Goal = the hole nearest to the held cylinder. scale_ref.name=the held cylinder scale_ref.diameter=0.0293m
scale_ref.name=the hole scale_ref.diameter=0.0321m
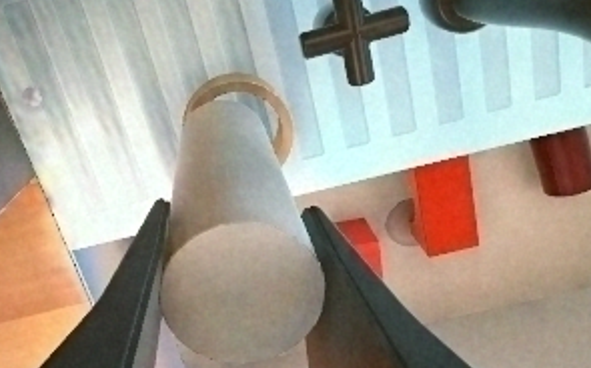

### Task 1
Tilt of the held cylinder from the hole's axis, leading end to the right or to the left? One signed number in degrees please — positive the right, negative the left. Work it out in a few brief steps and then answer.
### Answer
Leading end at (223, 141)
50 mm back along its center line: (230, 204)
If it were straight, that would be at (227, 206)
The difference has a component of 3.3 px to the right
At about 4.07 px/mm, that's 3.3 / 4.07 = 0.8 mm
Its back end leans asin(0.8 / 50) = 1° that way, so its leading end points to the left
So: -1
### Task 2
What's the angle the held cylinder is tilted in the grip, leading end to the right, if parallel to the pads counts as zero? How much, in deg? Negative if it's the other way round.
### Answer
0
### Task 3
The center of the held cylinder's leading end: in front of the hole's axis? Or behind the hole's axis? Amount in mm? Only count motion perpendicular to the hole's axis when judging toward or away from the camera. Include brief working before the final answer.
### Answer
Leading end at (223, 141), hole at (237, 136)
Gap along the axis ≈ 10.5 mm
Pushed straight in, it lands at (222, 132)
Its miss has a component of 6.0 px toward the viewer
Scale that way ≈ 2.65 px/mm
Offset = 6.0 / 2.65 = 2.3 mm
So: In front, 2.3 mm
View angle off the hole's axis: 18°
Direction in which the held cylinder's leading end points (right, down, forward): [-0.01, -0.32, 0.95]
